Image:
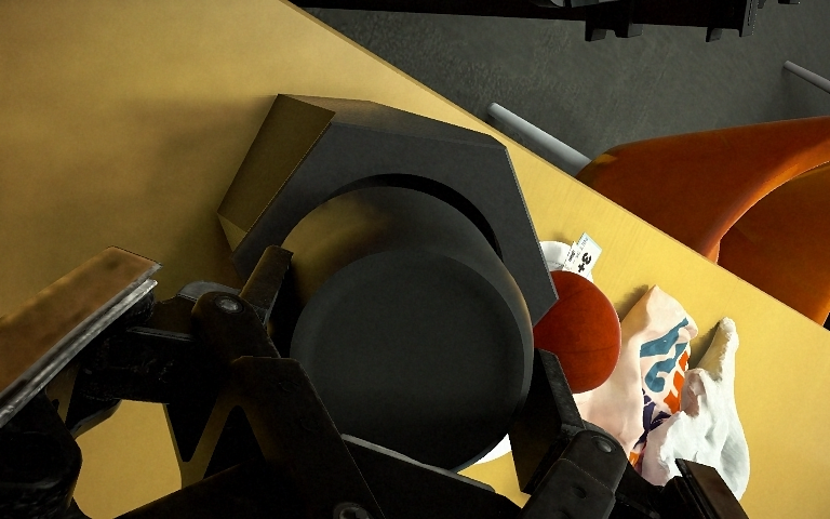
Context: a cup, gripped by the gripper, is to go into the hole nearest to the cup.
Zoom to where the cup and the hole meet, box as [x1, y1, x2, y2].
[200, 109, 610, 519]
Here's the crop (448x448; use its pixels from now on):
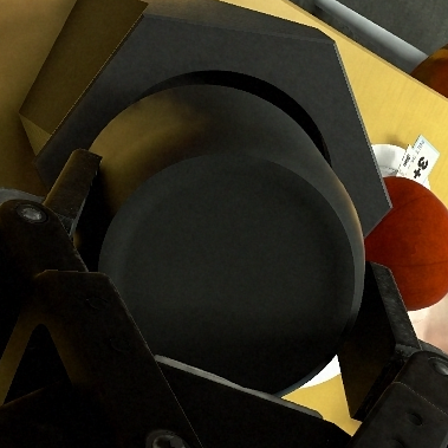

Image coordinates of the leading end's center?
(206, 215)

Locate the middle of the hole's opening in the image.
(216, 186)

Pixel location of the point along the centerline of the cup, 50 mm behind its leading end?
(219, 255)

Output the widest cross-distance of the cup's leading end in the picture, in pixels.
262 px

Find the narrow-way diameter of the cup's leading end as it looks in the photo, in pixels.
253 px

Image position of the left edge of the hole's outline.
(97, 194)

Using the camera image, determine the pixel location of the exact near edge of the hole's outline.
(209, 68)

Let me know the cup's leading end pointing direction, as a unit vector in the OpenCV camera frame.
[-0.10, -0.12, 0.99]

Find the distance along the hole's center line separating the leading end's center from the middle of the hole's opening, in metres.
0.028 m

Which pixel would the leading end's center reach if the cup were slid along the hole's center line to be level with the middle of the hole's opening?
(205, 184)

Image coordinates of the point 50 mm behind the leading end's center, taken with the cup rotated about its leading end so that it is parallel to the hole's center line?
(209, 291)

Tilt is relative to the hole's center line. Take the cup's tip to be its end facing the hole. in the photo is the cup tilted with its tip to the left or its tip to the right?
left

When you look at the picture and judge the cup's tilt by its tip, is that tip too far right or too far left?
The tip is too far left.

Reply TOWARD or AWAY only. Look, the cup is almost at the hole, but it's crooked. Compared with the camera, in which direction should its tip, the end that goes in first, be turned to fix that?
TOWARD

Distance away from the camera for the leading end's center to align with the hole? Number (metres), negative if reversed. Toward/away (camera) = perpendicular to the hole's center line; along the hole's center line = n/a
0.001

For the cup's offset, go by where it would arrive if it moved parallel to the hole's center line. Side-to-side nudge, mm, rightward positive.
4 mm

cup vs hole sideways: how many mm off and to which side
4 mm, left

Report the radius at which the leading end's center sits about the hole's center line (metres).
0.004 m
